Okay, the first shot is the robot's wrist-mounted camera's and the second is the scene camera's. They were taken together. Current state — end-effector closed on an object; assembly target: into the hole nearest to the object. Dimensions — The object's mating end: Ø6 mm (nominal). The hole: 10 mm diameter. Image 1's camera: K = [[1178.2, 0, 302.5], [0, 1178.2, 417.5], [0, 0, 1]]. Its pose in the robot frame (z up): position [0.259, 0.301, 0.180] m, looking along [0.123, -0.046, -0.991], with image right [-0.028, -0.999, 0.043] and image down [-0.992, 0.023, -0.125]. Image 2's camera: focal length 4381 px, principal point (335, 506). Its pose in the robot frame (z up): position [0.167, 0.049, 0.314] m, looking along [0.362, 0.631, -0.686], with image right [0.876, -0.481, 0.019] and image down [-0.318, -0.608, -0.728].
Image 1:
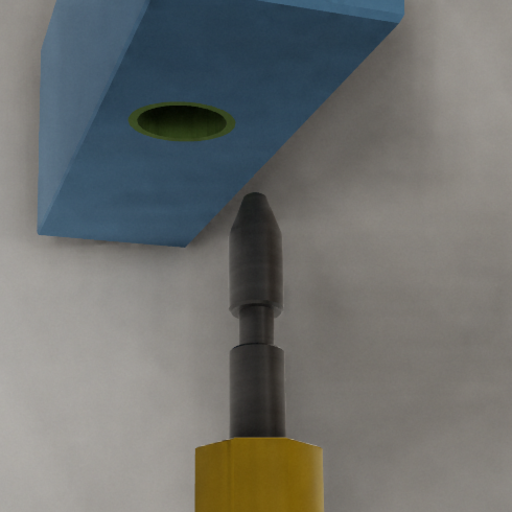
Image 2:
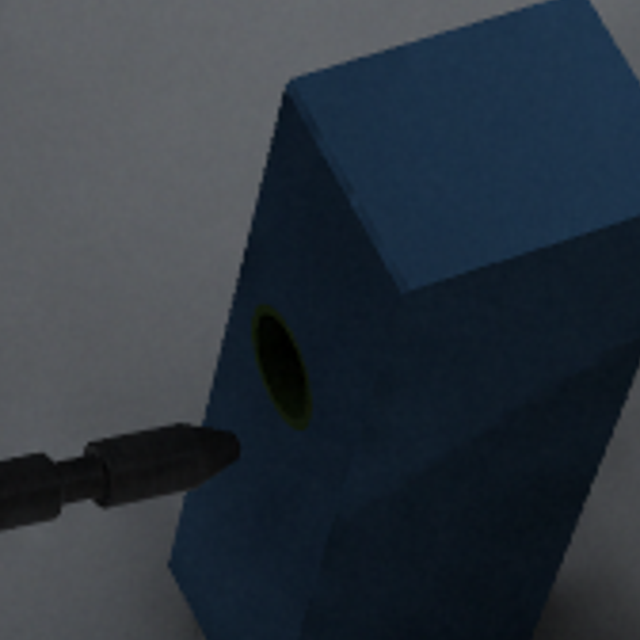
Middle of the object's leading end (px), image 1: (255, 195)
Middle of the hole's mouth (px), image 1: (182, 122)
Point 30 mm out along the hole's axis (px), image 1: (180, 386)
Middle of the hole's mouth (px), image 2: (281, 367)
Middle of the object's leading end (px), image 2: (236, 445)
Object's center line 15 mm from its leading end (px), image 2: (83, 478)
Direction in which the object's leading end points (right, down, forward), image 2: [0.87, -0.19, 0.45]
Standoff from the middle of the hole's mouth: 9 mm
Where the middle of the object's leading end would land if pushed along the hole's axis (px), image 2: (323, 416)
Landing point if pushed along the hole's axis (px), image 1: (255, 121)
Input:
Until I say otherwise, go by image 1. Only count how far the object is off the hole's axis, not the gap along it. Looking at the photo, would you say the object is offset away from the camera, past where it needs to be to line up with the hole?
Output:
No
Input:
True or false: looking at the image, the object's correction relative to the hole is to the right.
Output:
False
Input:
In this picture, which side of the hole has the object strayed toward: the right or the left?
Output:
It has strayed toward the right.
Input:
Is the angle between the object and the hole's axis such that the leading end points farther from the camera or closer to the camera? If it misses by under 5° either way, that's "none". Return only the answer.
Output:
Farther
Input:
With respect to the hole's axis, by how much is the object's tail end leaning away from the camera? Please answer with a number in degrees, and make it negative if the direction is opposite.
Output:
-9
